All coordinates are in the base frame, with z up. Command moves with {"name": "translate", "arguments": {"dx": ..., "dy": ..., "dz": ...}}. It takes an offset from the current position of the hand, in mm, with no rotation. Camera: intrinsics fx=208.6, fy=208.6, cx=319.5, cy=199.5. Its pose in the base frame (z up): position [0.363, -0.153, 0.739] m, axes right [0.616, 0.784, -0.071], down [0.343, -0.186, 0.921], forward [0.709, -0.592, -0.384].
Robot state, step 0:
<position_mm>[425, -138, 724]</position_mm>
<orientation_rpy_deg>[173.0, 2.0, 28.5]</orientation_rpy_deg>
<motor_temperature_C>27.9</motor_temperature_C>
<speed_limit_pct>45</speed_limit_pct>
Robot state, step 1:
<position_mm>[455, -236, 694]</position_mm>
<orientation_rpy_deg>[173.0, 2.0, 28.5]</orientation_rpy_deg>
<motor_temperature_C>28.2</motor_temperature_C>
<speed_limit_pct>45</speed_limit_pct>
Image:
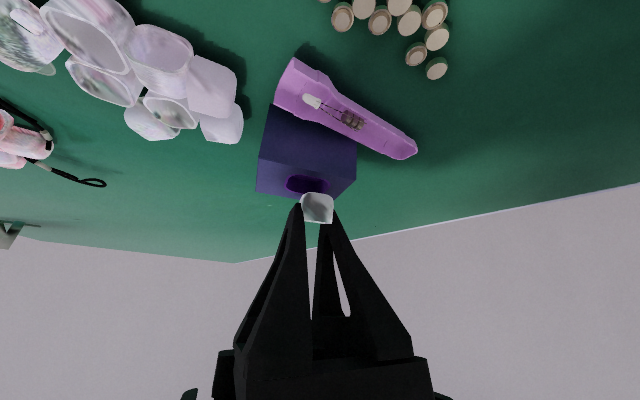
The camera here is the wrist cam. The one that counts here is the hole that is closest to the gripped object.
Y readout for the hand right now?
-236 mm
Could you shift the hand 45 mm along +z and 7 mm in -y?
{"name": "translate", "arguments": {"dx": 0, "dy": -7, "dz": 45}}
